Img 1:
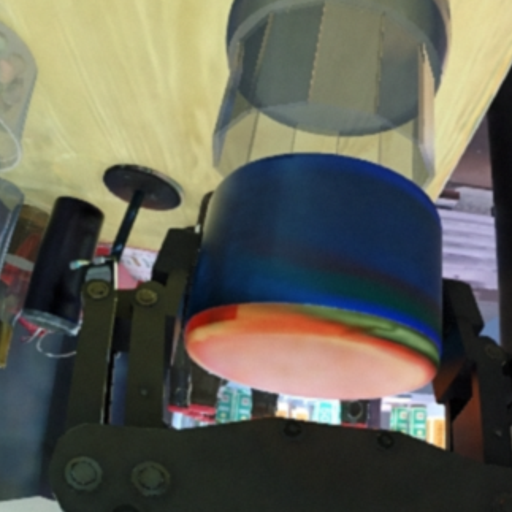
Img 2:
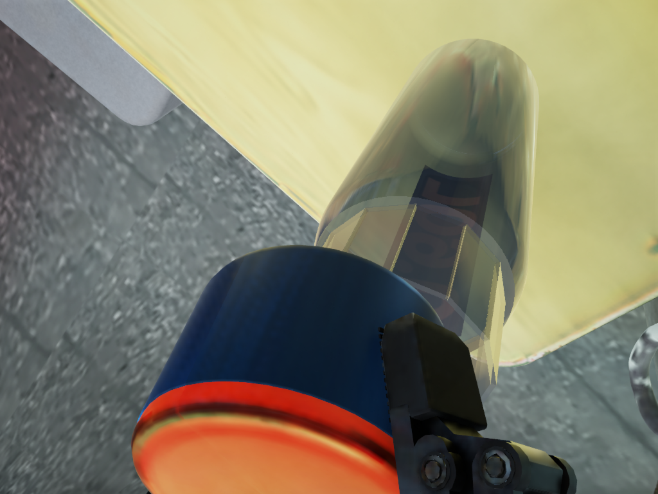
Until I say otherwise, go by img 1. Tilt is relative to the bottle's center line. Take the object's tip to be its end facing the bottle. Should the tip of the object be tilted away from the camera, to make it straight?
No
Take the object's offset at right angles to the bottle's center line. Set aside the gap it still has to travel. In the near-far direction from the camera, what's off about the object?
It's too far from the camera.
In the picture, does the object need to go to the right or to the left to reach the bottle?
It needs to go to the left.
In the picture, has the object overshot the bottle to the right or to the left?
It has overshot to the right.
